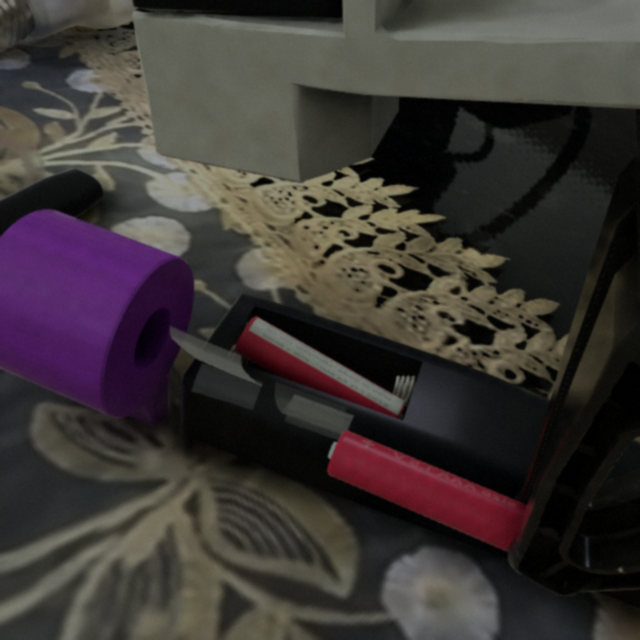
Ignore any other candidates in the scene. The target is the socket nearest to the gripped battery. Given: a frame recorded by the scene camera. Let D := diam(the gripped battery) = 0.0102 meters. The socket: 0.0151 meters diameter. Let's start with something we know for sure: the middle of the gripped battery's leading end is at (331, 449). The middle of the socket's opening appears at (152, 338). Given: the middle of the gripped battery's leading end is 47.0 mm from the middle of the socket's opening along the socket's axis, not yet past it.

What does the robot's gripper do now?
Shift the gripped battery 8 mm toward the top of the picture and 2 mm toward the viewer. Then push it straight in.
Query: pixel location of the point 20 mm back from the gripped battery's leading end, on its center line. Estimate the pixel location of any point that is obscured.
(418, 486)
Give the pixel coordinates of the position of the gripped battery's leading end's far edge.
(333, 450)
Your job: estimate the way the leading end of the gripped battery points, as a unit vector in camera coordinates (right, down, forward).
[-0.92, -0.35, 0.19]
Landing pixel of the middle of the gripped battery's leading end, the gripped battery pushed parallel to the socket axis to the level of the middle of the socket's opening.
(141, 371)
